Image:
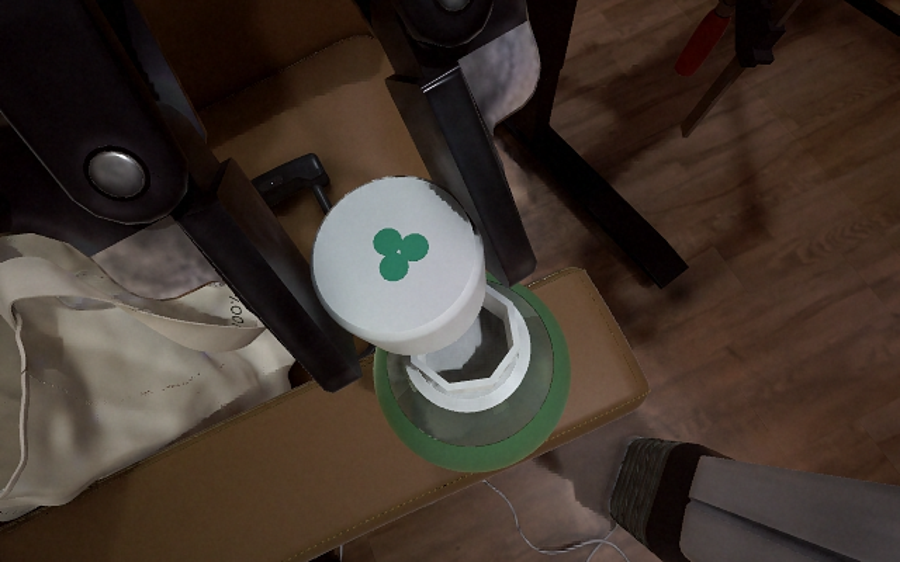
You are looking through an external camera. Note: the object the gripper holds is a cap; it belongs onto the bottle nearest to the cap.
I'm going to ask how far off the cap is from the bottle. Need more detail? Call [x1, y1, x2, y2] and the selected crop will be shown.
[220, 130, 580, 490]
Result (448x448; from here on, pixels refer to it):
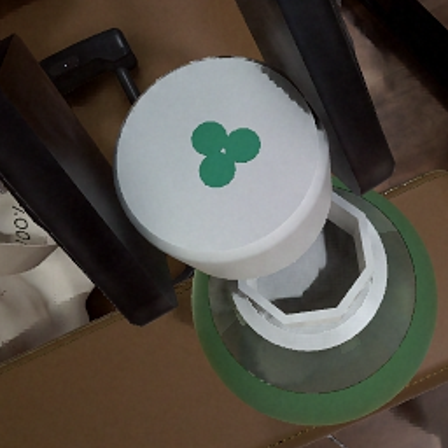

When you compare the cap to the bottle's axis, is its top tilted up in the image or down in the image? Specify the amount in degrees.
Down, 0.7°

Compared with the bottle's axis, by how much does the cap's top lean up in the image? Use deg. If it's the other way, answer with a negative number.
-0.7

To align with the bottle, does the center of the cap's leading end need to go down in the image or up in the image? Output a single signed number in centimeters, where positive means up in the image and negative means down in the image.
-1.0

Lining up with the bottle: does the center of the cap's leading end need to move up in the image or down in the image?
Down
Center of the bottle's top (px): (303, 250)
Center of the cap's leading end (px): (242, 189)
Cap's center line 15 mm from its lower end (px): (222, 159)
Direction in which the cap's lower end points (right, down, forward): [0.10, 0.28, 0.95]

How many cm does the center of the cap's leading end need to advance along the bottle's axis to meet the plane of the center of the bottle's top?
Hard to tell from nearly end-on: roughly 0 to 1 cm. A look from the side would settle it.
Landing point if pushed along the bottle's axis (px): (246, 197)
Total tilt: 1.3°
